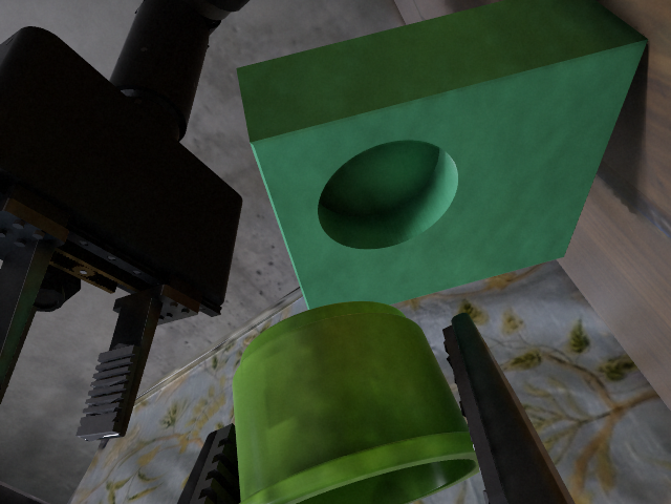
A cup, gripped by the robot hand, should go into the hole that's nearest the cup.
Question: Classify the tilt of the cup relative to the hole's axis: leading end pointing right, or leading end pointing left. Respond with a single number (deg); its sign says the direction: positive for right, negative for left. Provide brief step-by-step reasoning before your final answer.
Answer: Leading end at [326, 347]
30 mm back along its center line: [365, 493]
If it were straight, that would be at [361, 492]
The difference has a component of 2.1 px right
At about 5.45 px/mm, that's 2.1 / 5.45 = 0.4 mm
Its tail end leans asin(0.4 / 30) = 1° that way, so its leading end points left
Answer: -1
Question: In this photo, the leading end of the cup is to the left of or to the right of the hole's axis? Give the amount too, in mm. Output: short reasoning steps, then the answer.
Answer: Leading end at [326, 347], hole at [388, 200]
Gap along the axis ≈ 54.7 mm
Pushed straight in, it lands at [286, 183]
Its miss has a component of 91.1 px left
Scale that way ≈ 3.26 px/mm
Offset = 91.1 / 3.26 = 27.9 mm
Answer: 27.9 mm left
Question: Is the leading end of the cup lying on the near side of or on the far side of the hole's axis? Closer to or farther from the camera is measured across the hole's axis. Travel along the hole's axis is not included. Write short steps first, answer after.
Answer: Leading end at [326, 347], hole at [388, 200]
Gap along the axis ≈ 54.7 mm
Pushed straight in, it lands at [286, 183]
Its miss has a component of 49.7 px to the near side
Scale that way ≈ 2.34 px/mm
Offset = 49.7 / 2.34 = 21.2 mm
Answer: near side
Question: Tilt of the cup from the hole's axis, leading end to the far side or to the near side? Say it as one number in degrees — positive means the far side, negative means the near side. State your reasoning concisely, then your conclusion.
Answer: If it were straight, the cup would be seen about 62° from end-on
It's seen about 66° from end-on
Its tail end leans 66 - 62 = 4° to the far side, so its leading end points to the near side
Answer: -4
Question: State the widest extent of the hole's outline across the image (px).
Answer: 147
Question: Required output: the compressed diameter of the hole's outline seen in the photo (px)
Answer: 99
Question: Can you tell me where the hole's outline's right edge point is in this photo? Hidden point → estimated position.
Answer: [458, 176]
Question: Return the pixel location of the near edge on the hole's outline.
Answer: [376, 145]
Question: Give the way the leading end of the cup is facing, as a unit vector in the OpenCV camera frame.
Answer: [-0.25, -0.78, 0.57]
